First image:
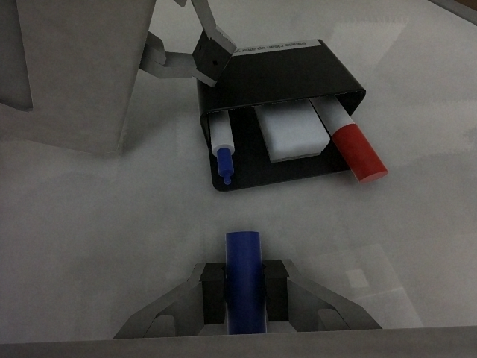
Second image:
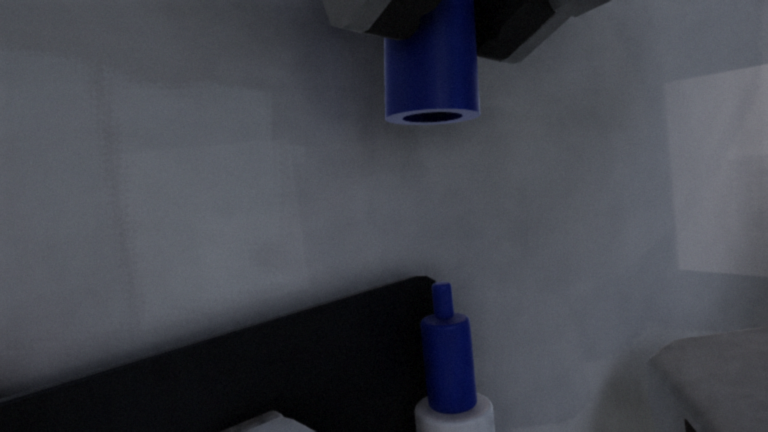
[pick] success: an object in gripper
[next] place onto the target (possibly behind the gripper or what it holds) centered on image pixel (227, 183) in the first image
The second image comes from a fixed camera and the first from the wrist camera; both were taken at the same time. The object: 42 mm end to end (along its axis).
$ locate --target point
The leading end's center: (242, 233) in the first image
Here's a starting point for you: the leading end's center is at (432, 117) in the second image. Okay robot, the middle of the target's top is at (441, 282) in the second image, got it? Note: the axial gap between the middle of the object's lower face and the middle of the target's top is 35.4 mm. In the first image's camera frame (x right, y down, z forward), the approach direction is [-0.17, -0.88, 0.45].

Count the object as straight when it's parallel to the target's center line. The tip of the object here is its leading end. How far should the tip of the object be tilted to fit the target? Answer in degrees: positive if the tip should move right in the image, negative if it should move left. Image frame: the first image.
-7.3°
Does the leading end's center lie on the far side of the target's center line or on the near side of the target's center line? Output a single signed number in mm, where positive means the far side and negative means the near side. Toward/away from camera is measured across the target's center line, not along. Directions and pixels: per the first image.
-7.5
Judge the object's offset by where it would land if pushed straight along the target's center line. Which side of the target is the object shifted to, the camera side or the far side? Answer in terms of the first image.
The camera side, 7.5 mm.
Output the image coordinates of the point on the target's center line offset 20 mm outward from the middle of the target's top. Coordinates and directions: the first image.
(232, 211)
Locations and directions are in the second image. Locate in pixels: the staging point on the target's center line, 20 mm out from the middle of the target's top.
(430, 192)
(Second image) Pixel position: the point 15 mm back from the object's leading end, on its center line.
(429, 42)
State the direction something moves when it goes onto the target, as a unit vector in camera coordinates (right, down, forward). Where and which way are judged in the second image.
[0.13, 0.99, 0.10]
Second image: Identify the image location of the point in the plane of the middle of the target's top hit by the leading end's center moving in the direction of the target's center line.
(452, 290)
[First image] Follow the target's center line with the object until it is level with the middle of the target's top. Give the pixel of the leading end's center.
(232, 177)
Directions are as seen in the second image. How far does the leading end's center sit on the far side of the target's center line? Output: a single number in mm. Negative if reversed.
-8.2
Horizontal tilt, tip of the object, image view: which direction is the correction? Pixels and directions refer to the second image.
Right
